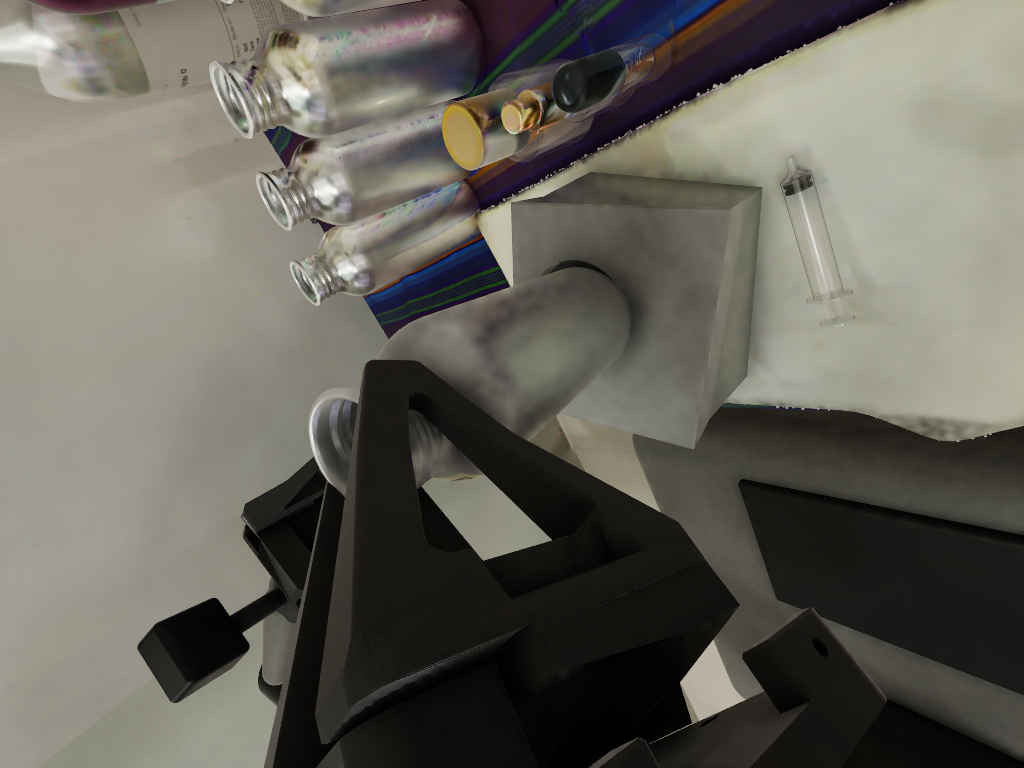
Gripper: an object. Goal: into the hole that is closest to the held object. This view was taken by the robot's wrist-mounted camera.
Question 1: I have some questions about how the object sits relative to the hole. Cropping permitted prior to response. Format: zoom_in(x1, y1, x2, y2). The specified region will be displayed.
zoom_in(270, 80, 740, 550)
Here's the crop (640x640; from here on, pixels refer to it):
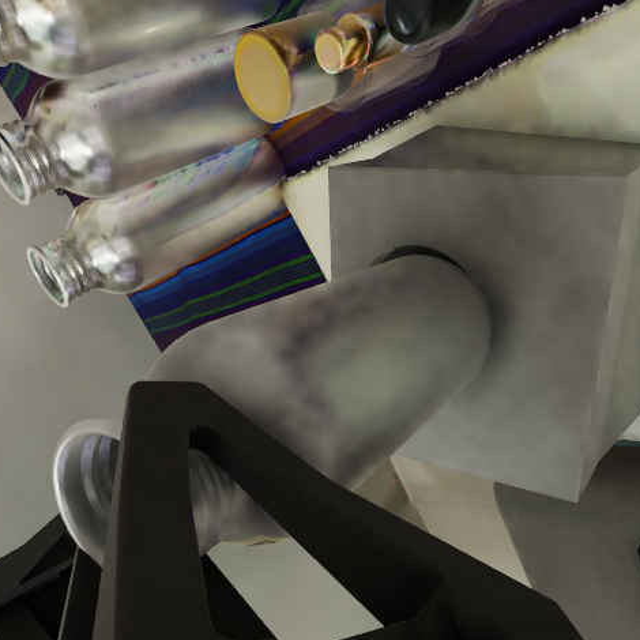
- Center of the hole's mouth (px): (415, 316)
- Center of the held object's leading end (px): (422, 327)
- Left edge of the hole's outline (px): (354, 305)
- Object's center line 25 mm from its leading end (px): (395, 344)
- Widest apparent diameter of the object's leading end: 142 px
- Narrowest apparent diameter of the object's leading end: 130 px
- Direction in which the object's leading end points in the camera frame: [0.48, -0.34, 0.81]
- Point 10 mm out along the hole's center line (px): (404, 324)
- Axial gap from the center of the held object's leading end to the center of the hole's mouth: 9 mm
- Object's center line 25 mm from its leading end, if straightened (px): (391, 347)
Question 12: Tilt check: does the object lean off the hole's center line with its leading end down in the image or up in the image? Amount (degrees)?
4 deg down
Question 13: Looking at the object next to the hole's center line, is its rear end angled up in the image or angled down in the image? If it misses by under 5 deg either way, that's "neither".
neither
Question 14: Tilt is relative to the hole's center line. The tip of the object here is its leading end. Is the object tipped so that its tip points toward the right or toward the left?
Its tip points toward the left.
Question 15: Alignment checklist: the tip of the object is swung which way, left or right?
left
